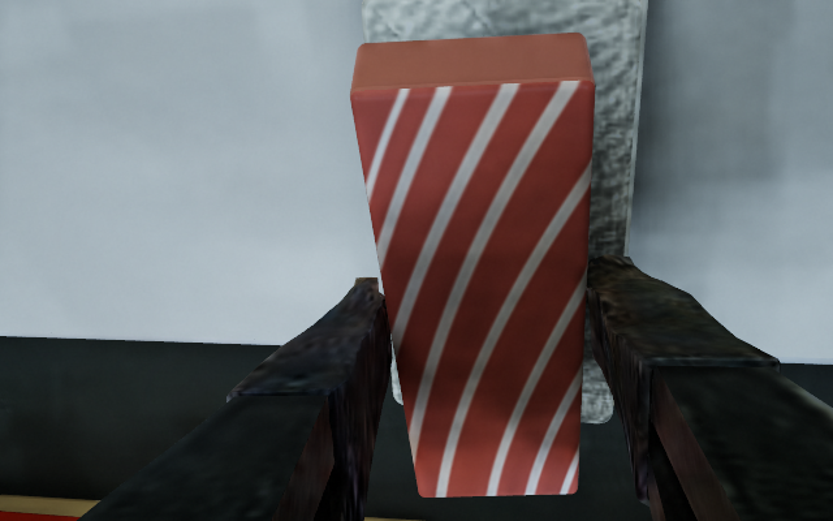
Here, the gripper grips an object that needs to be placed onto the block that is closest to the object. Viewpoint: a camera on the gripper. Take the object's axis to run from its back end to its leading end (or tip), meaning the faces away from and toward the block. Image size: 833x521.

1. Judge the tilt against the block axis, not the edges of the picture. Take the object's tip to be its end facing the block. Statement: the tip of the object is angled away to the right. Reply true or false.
false
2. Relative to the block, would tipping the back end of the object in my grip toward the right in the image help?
No
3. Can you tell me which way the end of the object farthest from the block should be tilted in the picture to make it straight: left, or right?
Left
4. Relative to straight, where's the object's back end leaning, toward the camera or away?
It's leaning away from the camera.
